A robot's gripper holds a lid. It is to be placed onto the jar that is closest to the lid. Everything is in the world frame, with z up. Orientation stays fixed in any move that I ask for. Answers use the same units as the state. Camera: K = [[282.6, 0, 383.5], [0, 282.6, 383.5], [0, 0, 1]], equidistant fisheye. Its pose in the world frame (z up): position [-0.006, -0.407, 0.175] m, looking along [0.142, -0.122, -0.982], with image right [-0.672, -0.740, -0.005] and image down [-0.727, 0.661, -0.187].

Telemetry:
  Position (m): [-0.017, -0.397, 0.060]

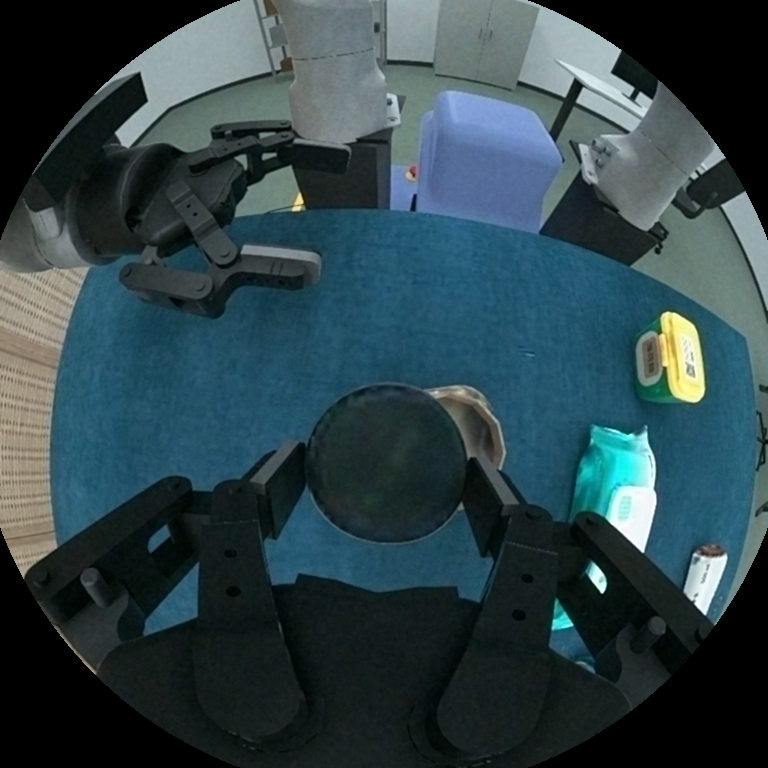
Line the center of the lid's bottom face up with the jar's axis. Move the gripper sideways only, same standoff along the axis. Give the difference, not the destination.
[-0.018, -0.023, 0.000]
